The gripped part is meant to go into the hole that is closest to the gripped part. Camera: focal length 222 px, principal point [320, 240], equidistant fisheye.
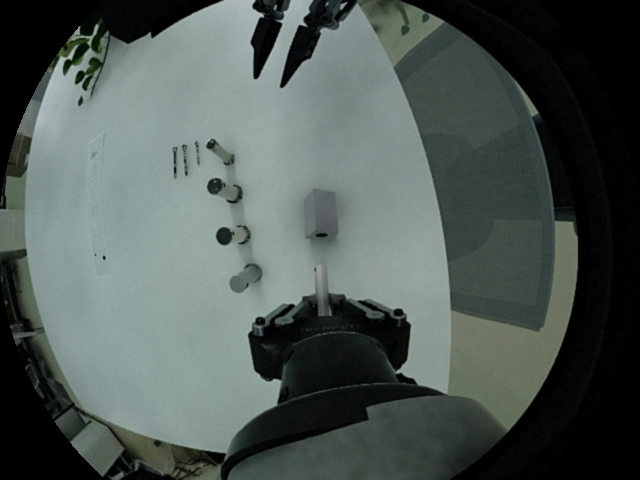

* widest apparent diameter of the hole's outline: 13 px
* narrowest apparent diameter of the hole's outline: 4 px
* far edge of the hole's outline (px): [321, 237]
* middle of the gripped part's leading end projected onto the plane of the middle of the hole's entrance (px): [319, 236]
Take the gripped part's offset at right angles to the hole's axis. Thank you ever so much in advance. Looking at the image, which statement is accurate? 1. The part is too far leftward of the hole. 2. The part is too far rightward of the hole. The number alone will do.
1
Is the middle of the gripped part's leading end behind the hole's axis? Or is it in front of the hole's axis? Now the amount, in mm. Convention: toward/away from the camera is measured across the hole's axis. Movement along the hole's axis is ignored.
Unclear from this view: probably between 7.0 mm in front and 8.0 mm behind. I'd look again from closer, or from another side.
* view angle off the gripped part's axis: 69 deg
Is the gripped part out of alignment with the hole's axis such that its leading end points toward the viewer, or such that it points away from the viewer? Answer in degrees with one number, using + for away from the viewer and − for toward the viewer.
+11
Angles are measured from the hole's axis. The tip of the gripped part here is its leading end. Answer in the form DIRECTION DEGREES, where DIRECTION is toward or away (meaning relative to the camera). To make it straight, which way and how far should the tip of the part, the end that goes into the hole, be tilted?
toward 11
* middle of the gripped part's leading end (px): [320, 266]
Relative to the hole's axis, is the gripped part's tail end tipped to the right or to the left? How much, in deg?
1 deg right
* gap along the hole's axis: 34.2 mm
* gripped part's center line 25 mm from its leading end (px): [321, 288]
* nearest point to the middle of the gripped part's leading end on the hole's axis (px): [323, 265]
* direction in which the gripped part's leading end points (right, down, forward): [-0.05, -0.88, 0.47]
